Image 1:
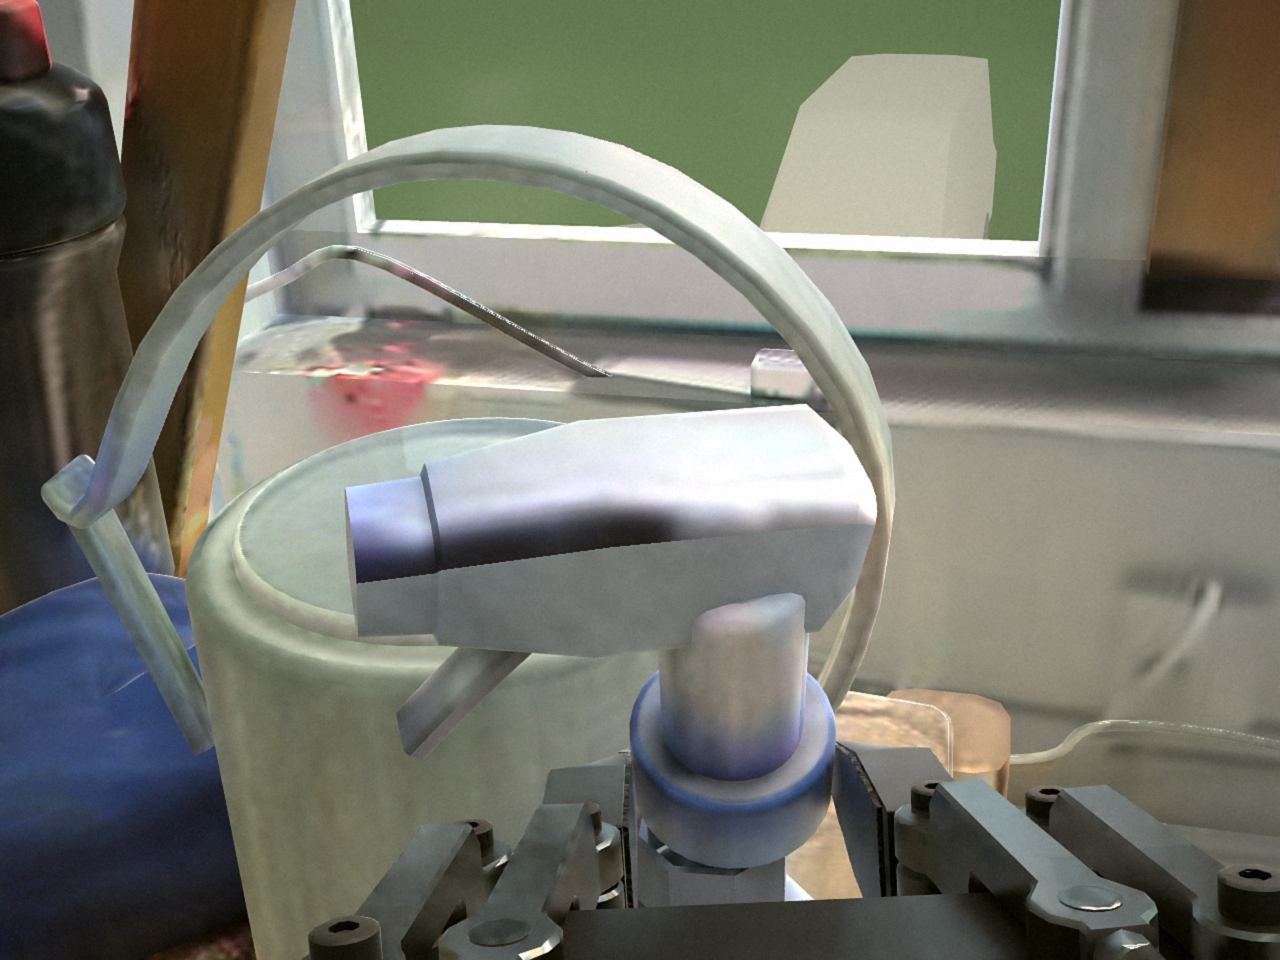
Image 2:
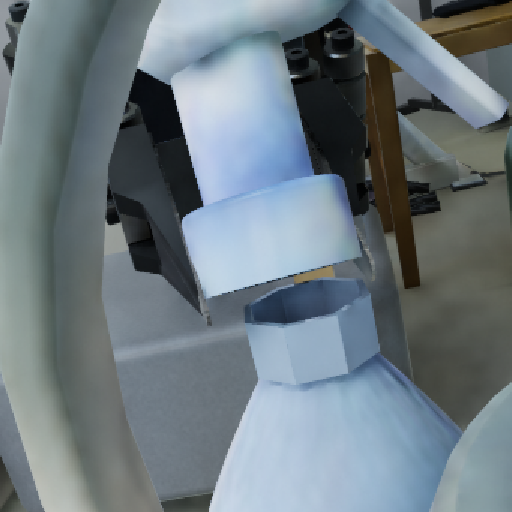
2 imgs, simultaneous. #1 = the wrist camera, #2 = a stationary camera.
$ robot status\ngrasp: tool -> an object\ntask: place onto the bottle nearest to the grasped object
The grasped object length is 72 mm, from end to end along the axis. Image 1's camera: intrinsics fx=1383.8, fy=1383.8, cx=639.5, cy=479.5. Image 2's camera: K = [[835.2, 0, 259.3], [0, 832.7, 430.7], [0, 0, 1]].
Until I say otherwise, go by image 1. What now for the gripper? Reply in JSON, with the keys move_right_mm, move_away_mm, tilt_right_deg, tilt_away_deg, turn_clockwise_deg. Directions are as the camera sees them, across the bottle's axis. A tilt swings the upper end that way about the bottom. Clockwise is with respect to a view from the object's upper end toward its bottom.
{"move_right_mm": -3.8, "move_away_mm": -2.4, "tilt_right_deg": 0, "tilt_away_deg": 17, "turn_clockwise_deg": 0}
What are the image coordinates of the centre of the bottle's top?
(709, 820)
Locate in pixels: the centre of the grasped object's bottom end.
(732, 780)
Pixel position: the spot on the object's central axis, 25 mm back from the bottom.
(732, 685)
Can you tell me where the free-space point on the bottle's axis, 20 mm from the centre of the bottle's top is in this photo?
(708, 721)
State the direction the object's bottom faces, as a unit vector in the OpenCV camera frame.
[0.04, 0.72, 0.69]
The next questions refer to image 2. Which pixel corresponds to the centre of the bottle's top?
(304, 300)
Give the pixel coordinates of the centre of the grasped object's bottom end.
(281, 278)
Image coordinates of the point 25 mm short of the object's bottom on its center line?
(248, 150)
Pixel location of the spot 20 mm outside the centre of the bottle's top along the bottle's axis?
(283, 203)
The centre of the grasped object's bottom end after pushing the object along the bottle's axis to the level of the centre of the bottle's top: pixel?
(288, 309)
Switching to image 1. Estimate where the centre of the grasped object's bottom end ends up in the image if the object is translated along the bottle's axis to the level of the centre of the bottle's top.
(732, 811)
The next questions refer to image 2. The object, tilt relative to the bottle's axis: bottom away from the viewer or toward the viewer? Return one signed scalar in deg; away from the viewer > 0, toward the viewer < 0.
-17
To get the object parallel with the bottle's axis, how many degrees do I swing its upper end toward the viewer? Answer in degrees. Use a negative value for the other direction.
+17
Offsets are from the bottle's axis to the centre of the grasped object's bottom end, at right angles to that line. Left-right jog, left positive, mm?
-4 mm
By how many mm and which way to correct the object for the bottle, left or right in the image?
4 mm right
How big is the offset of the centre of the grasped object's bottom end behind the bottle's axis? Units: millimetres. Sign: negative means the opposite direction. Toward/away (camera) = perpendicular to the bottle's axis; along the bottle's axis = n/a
-3
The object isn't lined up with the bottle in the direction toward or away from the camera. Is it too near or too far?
Too near
